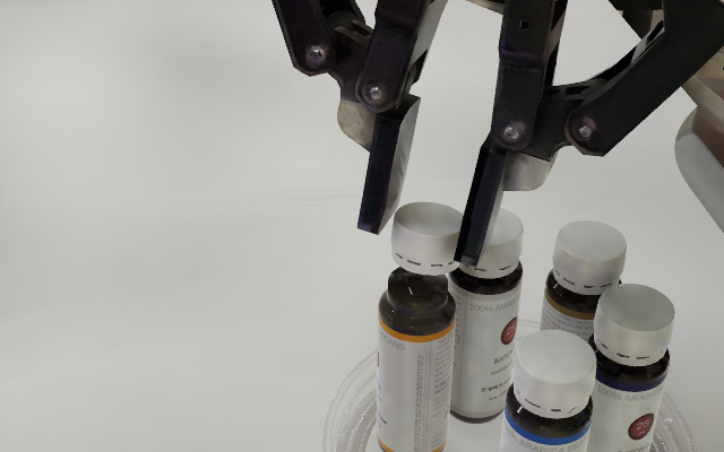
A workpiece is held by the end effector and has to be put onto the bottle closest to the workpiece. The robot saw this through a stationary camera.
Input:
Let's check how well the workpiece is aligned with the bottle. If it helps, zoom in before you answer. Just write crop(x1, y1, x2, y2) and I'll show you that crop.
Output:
crop(340, 180, 490, 330)
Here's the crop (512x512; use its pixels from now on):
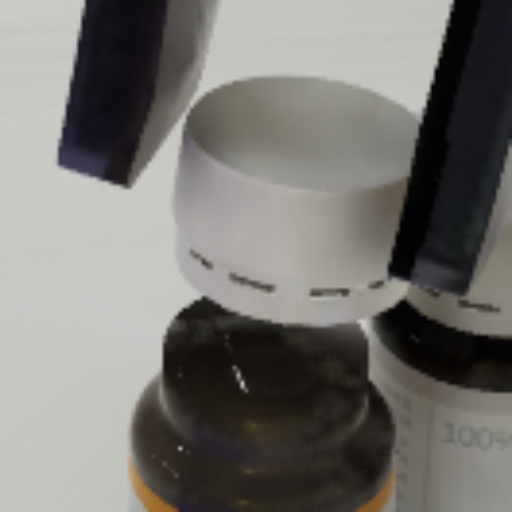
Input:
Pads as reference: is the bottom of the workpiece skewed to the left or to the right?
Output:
right
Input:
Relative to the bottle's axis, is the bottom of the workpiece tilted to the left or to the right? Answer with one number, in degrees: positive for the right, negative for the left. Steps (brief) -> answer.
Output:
Bottom at (292, 265)
10 mm back along its center line: (305, 165)
If it were straight, that would be at (296, 173)
The difference has a component of 8.5 px to the right
At about 11.75 px/mm, that's 8.5 / 11.75 = 0.7 mm
Its back end leans asin(0.7 / 10) = 4° that way, so its bottom points to the left
Final answer: -4
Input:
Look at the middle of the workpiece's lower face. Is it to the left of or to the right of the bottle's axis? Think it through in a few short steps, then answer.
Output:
Bottom at (292, 265), bottle at (266, 348)
Gap along the axis ≈ 8.5 mm
Pushed straight on, it lands at (288, 340)
Its miss has a component of 22.1 px to the right
Scale that way ≈ 11.38 px/mm
Offset = 22.1 / 11.38 = 1.9 mm
Final answer: right
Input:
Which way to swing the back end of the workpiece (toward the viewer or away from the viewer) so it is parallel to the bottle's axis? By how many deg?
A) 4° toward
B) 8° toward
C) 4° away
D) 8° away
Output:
B
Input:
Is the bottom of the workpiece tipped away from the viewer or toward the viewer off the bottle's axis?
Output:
toward
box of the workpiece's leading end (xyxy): [173, 206, 410, 326]
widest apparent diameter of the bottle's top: 206 px
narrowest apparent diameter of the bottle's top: 128 px
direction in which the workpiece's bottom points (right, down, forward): [-0.08, 0.88, 0.48]
